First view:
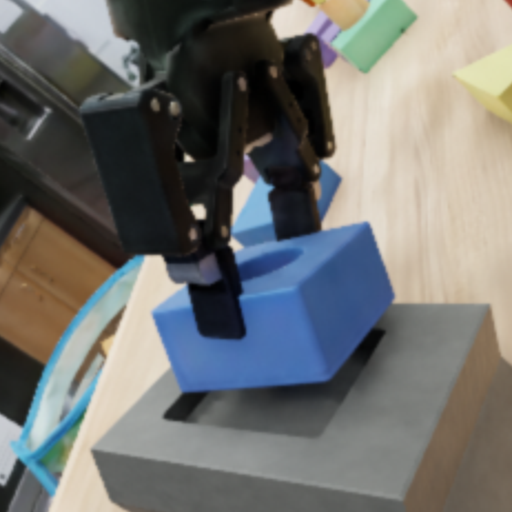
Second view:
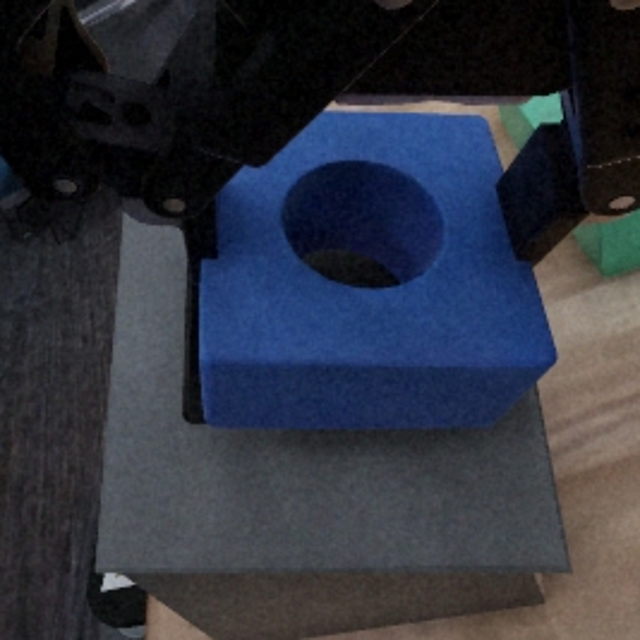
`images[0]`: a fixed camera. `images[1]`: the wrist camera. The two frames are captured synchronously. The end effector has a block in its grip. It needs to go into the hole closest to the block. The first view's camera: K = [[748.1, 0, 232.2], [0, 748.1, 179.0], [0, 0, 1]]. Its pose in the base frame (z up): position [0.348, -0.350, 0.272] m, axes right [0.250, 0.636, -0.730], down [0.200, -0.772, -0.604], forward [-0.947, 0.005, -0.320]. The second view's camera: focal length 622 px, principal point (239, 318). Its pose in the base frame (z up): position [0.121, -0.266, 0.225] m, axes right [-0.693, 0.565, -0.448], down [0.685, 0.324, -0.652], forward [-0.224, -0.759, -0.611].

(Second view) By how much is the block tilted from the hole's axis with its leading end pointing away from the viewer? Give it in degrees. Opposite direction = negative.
-9

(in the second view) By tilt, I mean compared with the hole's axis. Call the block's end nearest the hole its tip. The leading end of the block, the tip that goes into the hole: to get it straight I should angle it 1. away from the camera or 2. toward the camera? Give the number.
1

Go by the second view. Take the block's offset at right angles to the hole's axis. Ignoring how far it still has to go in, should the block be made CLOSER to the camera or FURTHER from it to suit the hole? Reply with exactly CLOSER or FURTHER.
FURTHER

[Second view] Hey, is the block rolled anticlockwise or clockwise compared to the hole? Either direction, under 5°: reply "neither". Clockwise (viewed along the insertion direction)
neither

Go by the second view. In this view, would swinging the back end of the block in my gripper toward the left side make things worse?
No
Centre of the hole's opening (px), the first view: (276, 373)
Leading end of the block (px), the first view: (291, 344)
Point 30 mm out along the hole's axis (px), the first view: (258, 313)
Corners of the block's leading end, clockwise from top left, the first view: (177, 394), (262, 316), (398, 296), (330, 383)
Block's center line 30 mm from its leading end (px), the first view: (267, 281)
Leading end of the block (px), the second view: (338, 304)
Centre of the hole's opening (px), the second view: (309, 298)
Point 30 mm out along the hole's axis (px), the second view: (313, 252)
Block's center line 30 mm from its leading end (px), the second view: (356, 240)
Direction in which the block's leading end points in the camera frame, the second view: [-0.01, 0.51, 0.86]
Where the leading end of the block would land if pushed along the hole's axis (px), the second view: (335, 317)
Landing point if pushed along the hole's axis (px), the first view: (296, 364)

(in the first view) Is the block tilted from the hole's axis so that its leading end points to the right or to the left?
Right

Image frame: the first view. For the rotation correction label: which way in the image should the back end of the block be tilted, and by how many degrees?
Right, 4°
